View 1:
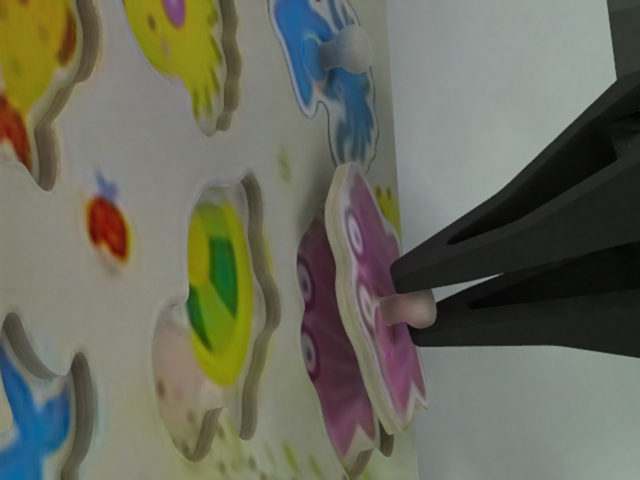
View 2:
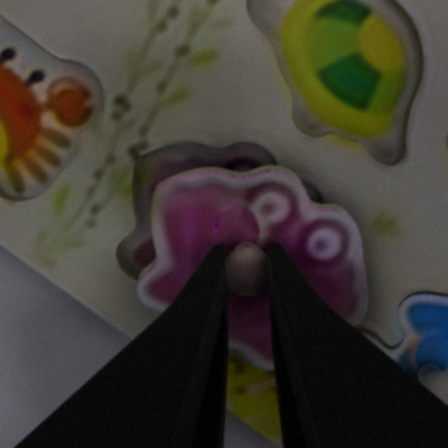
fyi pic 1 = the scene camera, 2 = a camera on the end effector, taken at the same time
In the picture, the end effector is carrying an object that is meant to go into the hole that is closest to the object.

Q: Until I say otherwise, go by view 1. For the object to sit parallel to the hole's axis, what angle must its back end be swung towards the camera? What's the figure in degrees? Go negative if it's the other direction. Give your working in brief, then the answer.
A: If it were straight, the object would be seen about 70° from end-on
It's seen about 75° from end-on
Its back end leans 75 - 70 = 5° farther from the camera, so its leading end points closer to the camera
Final answer: +5
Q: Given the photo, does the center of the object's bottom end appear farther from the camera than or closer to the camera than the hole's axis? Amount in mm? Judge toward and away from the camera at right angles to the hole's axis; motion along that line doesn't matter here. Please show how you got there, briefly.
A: View 1: leading end at (369, 301), hole at (344, 341)
View 2: leading end at (254, 260), hole at (229, 235)
Let g be the gap along the axis, d the offset away from view 1's camera, and s the offset downward in view 1
s ≈ -8.0 mm
In view 1 it looks 7.6 mm out along the axis: 0.94 g + 0.35 d = 7.6
In view 2 it looks 6.0 mm out along the axis: 0.34 g + 0.92 d - 0.21 s = 6.0
Solving: g = 7.3 mm, d = 2.0 mm
Final answer: 2.0 mm farther
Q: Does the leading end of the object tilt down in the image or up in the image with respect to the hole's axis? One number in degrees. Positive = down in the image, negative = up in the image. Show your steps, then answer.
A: Leading end at (369, 301)
10 mm back along its center line: (409, 291)
If it were straight, that would be at (408, 293)
The difference has a component of 1.9 px up in the image
At about 4.29 px/mm, that's 1.9 / 4.29 = 0.4 mm
Its back end leans asin(0.4 / 10) = 2° that way, so its leading end points down in the image
Final answer: +2
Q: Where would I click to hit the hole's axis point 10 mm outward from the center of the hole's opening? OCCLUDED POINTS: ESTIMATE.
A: (383, 333)
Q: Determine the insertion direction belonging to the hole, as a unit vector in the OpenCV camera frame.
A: [-0.91, 0.20, 0.35]
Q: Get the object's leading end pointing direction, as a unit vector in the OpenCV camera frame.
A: [-0.93, 0.25, 0.27]
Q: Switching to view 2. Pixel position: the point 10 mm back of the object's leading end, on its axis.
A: (256, 279)
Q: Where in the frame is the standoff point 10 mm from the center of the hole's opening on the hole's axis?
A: (228, 248)
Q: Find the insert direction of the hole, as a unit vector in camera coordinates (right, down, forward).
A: [-0.02, -0.10, 0.99]
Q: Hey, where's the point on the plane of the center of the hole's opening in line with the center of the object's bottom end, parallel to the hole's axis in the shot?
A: (253, 249)
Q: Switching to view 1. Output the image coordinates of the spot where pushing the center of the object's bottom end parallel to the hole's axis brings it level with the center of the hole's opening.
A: (340, 307)
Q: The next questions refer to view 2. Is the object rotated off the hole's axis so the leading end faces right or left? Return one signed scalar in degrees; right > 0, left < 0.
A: -1
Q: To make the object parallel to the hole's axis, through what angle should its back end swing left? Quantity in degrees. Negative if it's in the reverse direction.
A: +1
